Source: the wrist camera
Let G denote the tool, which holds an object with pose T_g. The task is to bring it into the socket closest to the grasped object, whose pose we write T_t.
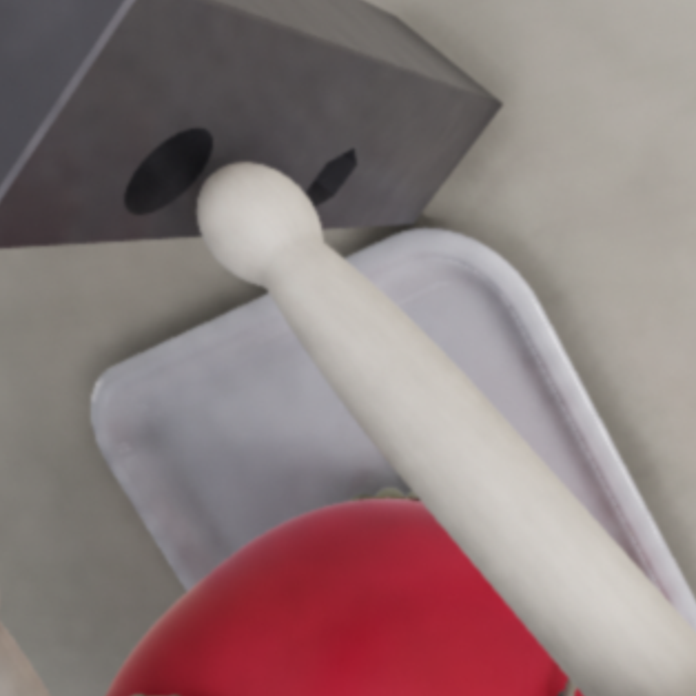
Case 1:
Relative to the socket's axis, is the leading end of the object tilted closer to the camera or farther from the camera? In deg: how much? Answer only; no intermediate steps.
Farther, 11°
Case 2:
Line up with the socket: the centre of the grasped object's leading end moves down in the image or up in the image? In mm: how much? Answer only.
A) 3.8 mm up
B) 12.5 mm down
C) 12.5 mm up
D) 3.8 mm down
D
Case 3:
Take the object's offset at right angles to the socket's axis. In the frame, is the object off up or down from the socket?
up
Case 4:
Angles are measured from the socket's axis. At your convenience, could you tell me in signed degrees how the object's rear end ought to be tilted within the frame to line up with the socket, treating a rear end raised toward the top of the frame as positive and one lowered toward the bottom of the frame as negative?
+7°
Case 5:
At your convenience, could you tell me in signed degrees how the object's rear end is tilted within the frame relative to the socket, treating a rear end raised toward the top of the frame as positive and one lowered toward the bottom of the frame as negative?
-7°
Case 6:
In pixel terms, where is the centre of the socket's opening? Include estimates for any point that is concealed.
[170, 171]
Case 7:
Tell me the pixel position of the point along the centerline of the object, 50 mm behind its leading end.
[445, 438]
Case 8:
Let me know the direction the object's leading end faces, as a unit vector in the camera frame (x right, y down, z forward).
[-0.67, -0.68, 0.29]
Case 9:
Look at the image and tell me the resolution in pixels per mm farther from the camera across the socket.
3.3
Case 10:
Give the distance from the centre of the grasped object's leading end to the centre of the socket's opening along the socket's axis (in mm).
5.8 mm
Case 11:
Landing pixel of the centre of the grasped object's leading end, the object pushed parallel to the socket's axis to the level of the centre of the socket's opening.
[189, 151]
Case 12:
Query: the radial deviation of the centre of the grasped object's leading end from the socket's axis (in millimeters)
3.8 mm
